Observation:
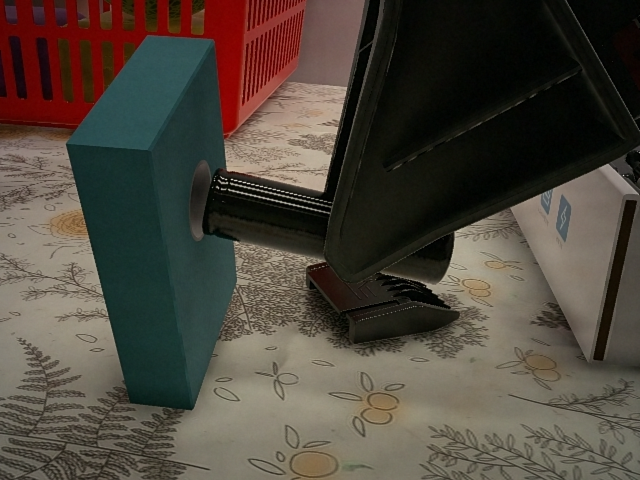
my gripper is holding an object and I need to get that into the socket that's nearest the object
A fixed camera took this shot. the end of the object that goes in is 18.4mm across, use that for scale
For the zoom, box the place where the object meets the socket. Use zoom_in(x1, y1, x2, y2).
zoom_in(150, 60, 380, 290)
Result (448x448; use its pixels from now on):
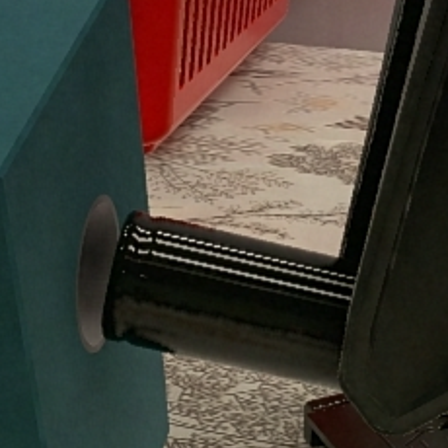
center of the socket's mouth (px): [99, 274]
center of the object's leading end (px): [113, 273]
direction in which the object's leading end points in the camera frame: [-0.97, -0.22, -0.10]
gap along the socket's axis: 3.9 mm
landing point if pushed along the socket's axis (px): [86, 270]
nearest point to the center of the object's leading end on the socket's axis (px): [125, 276]
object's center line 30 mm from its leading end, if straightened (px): [327, 291]
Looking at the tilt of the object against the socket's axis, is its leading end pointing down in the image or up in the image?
up
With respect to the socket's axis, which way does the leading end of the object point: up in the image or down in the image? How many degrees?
up, 8 deg
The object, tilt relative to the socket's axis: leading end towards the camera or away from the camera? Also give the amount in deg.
towards, 12 deg
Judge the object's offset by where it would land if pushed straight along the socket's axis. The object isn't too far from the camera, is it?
No, it isn't.
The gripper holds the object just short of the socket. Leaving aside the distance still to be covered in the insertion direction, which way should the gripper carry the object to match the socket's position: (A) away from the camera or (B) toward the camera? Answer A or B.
A
